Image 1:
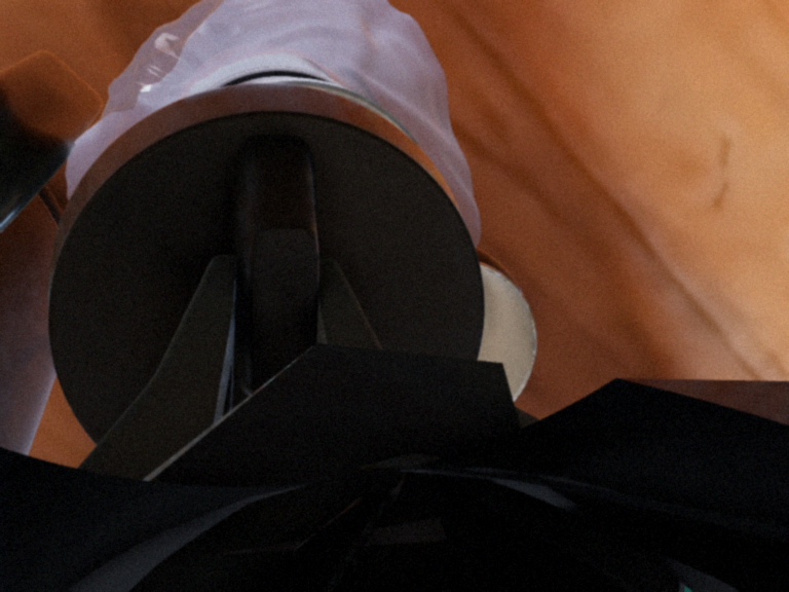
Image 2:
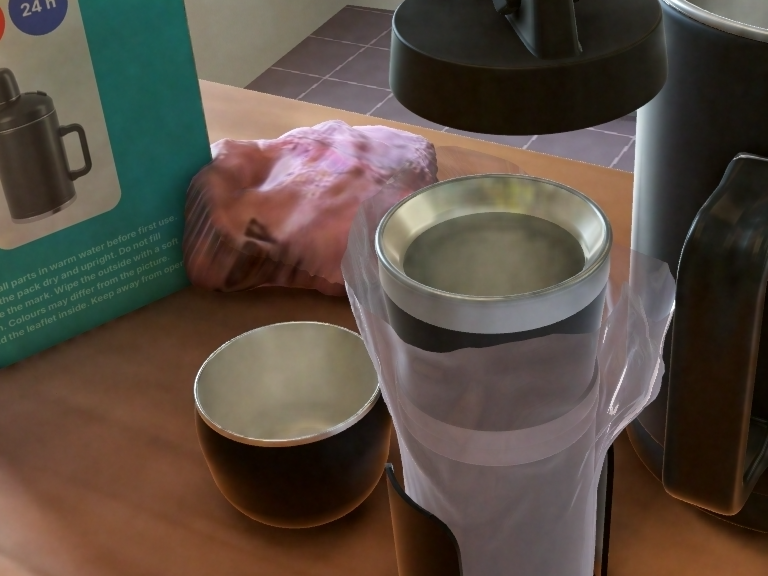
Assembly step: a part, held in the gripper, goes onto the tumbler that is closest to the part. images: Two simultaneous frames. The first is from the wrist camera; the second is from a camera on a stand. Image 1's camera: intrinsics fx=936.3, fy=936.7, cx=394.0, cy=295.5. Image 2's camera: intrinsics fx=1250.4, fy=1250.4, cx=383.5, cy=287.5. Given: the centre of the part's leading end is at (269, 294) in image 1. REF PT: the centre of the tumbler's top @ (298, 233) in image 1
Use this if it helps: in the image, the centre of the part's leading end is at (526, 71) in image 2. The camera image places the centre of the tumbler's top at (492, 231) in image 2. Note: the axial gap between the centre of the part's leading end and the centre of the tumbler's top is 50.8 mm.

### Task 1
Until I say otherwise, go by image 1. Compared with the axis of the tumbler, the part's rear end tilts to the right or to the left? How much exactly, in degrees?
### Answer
0 degrees
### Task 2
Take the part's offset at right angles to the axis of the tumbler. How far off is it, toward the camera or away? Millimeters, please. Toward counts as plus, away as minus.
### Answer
+5 mm
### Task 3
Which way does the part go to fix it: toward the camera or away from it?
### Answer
Away from the camera, 5 mm.
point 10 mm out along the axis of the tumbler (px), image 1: (302, 246)
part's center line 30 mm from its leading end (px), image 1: (283, 361)
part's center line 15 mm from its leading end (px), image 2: (525, 19)
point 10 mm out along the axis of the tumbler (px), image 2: (491, 202)
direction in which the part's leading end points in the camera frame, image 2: [0.08, 0.82, 0.56]
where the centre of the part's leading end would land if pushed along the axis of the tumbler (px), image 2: (528, 231)
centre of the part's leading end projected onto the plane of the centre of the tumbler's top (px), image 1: (254, 221)
